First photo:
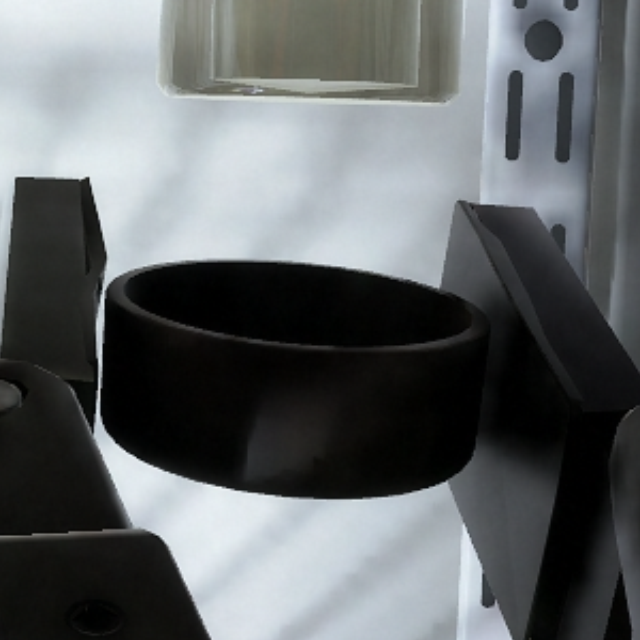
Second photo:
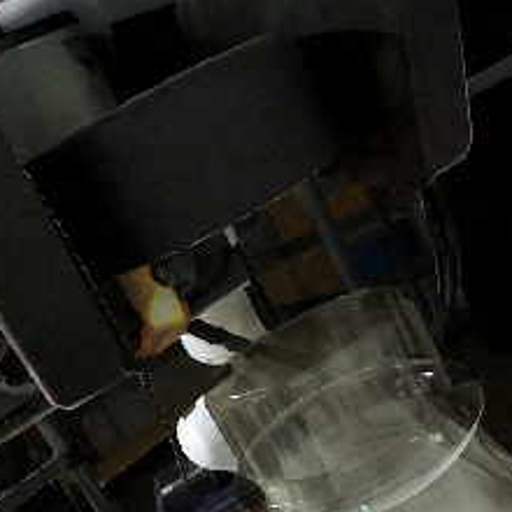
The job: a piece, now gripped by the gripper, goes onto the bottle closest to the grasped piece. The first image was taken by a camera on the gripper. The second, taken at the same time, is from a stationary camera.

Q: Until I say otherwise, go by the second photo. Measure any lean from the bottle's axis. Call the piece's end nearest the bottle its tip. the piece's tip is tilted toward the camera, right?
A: no
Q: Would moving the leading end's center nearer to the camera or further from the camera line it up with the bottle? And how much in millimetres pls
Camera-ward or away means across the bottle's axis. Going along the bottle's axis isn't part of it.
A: Nearer, 4.4 mm
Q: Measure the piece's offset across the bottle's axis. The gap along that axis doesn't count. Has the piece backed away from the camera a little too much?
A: Yes
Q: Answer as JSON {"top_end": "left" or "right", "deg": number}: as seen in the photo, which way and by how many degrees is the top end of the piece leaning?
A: {"top_end": "right", "deg": 2}
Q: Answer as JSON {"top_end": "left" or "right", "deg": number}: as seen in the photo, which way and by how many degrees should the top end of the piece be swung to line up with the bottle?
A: {"top_end": "left", "deg": 2}
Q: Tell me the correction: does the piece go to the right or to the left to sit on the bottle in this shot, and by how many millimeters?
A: To the right, 2.6 millimeters
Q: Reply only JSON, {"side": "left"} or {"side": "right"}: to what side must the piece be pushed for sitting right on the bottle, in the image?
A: {"side": "right"}
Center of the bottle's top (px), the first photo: [306, 101]
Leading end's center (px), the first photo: [296, 300]
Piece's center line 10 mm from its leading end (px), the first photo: [285, 421]
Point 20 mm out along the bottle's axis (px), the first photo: [295, 346]
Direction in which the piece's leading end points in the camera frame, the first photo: [0.06, -0.98, -0.20]
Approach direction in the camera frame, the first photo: [0.04, -1.00, -0.06]
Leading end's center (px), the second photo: [205, 211]
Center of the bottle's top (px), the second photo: [299, 337]
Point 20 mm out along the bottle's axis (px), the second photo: [205, 158]
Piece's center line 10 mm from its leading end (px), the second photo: [158, 117]
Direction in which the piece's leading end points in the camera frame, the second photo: [0.42, 0.81, 0.42]
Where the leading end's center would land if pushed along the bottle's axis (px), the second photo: [274, 340]
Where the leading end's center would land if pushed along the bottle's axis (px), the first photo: [305, 100]
